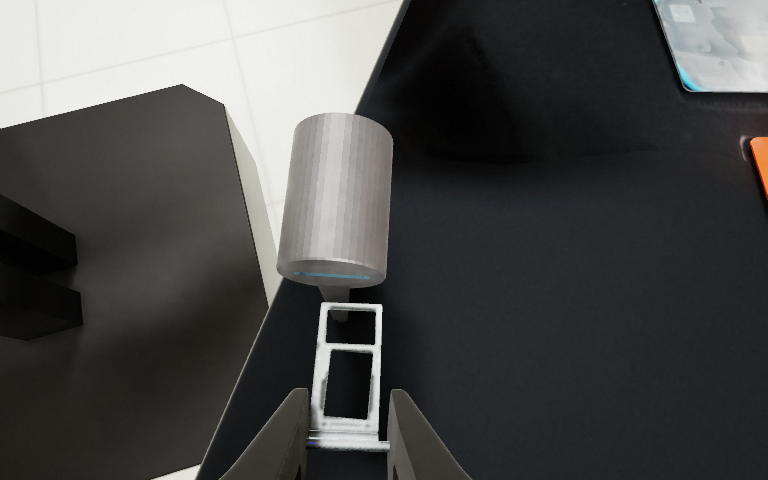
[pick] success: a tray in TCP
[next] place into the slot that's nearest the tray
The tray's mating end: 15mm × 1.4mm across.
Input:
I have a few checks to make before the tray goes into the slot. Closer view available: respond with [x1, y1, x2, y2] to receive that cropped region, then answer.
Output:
[260, 220, 520, 480]
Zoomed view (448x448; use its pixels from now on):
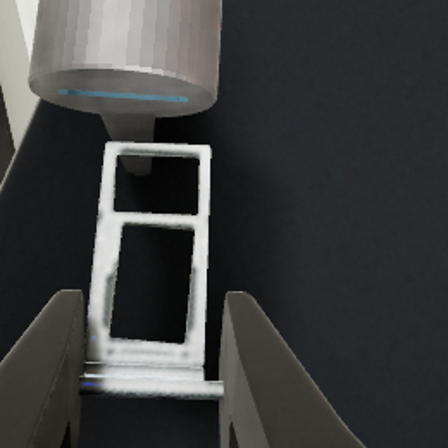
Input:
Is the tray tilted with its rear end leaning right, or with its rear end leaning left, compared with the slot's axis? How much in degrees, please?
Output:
1° right
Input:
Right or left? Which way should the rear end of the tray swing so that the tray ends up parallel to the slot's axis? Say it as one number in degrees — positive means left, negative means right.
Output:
1
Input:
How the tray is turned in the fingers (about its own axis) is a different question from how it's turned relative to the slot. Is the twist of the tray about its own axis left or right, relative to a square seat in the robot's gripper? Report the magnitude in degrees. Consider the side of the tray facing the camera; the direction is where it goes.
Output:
0°
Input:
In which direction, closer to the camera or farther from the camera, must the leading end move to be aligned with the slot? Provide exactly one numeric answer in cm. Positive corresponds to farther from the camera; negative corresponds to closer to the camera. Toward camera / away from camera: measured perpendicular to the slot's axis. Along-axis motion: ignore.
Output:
-0.10
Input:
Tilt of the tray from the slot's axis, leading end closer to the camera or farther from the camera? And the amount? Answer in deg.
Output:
8° farther
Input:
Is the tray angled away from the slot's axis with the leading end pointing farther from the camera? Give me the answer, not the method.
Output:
yes
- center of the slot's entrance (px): [123, 95]
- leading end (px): [158, 143]
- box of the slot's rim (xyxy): [65, 89, 179, 101]
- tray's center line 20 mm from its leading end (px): [150, 290]
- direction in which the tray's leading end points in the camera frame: [0.02, -0.89, 0.45]
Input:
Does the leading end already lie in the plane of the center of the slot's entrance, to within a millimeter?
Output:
no
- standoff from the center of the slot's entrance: 0.63 cm
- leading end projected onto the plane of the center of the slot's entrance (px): [161, 100]
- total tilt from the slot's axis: 8°
